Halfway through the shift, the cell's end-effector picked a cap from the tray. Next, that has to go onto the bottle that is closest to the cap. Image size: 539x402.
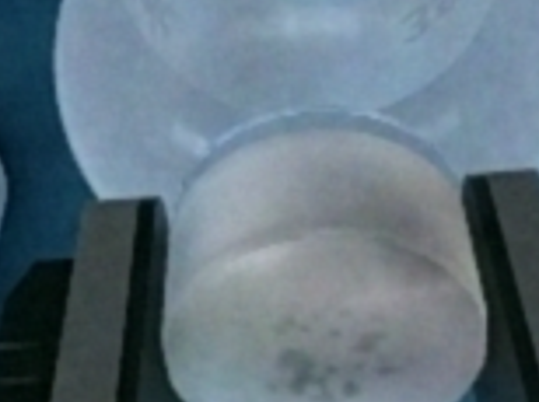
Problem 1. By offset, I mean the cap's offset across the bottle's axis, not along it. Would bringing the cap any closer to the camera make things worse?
Yes
